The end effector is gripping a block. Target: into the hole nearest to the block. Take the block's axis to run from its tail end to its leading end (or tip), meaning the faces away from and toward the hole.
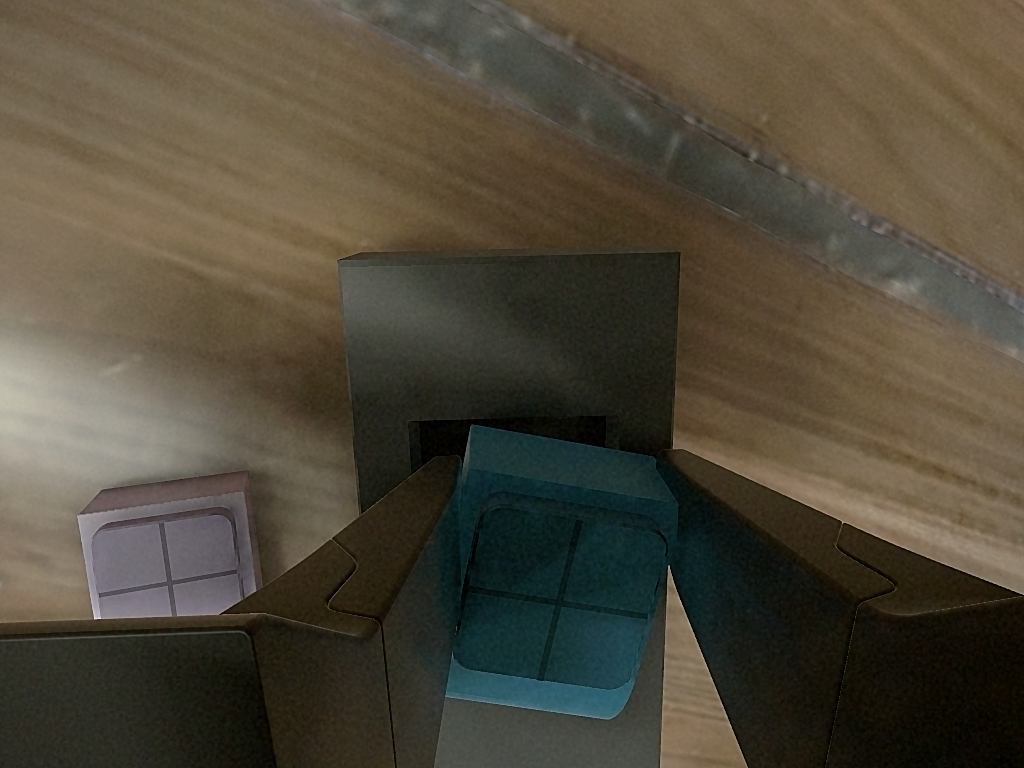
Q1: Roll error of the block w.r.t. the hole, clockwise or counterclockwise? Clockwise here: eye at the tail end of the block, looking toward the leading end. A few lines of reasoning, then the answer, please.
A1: Across its leading end, its midline runs from (446, 550) to (621, 578)
Matched to the hole, that would run from (445, 568) to (623, 561)
So it's rolled about 13° clockwise
Answer: Clockwise
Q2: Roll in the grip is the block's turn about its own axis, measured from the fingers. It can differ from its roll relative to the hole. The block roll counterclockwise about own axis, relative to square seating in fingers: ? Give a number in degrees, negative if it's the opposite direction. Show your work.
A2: Across its leading end, its midline runs from (446, 550) to (621, 578)
Square in the fingers, that would run from (445, 568) to (623, 561)
So it's rolled about 12° clockwise
Answer: -12
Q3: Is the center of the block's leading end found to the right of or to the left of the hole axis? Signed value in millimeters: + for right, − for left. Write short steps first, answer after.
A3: Leading end at (534, 565), hole at (516, 556)
Gap along the axis ≈ 1.0 mm
Pushed straight in, it lands at (534, 562)
Its miss has a component of 17.0 px right
Scale that way ≈ 5.63 px/mm
Offset = 17.0 / 5.63 = 3.0 mm
Answer: 3.0
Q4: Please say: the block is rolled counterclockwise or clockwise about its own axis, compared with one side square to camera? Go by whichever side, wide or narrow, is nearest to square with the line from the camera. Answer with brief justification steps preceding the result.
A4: Across its leading end, its midline runs from (446, 550) to (621, 578)
Square to the camera, that would run from (446, 577) to (623, 552)
So it's rolled about 19° clockwise
Answer: Clockwise
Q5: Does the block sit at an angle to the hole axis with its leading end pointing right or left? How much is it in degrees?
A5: 1 degree left
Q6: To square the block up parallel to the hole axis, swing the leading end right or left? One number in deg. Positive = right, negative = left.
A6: 1
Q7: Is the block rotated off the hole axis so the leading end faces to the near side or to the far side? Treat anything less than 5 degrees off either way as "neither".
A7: neither
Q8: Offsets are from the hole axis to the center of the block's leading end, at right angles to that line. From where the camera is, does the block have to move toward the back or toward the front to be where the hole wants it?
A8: front
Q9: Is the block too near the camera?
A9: No
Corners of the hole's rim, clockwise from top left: (407, 421), (619, 415), (614, 677), (424, 683)
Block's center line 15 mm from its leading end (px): (541, 615)
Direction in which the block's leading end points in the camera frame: [-0.04, -0.26, 0.96]
